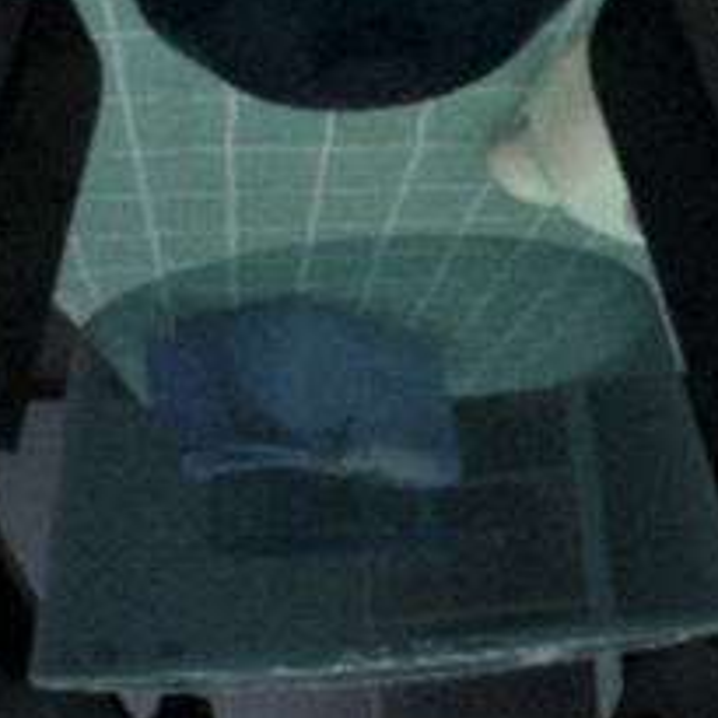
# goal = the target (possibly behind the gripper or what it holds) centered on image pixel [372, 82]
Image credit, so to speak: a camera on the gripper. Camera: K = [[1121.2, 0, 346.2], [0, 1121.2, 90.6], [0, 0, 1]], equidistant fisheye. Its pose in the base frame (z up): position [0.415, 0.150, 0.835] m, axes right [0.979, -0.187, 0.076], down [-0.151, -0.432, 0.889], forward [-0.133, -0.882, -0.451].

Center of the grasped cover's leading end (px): (367, 352)
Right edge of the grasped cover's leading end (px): (653, 321)
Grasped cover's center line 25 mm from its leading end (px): (393, 658)
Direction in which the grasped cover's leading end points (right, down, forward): [-0.07, -0.85, 0.52]
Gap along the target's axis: 23.4 mm
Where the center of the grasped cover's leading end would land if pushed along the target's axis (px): (345, 97)
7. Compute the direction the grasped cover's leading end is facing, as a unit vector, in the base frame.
[-0.01, -0.07, -1.00]
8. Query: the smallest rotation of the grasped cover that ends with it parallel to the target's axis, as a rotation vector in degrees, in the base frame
[4, -1, 0]
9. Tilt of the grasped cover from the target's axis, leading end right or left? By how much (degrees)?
0°
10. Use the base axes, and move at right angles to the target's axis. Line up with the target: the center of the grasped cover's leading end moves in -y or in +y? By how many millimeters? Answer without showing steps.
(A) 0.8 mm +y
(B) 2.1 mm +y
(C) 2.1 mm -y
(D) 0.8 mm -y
B
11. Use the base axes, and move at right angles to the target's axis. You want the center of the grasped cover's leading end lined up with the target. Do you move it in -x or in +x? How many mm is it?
+x, 2.8 mm
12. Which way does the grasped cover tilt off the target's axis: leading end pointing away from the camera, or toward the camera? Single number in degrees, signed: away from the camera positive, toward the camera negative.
4
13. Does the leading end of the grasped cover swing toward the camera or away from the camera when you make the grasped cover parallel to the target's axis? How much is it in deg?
Toward, 4°
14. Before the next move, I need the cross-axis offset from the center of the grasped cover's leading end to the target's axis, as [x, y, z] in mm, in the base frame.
[2.8, 2.1, 0.0]
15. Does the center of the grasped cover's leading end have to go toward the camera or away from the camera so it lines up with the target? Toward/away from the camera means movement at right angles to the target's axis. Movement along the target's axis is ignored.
Toward
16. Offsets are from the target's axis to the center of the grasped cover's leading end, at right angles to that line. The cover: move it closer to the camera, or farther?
Closer
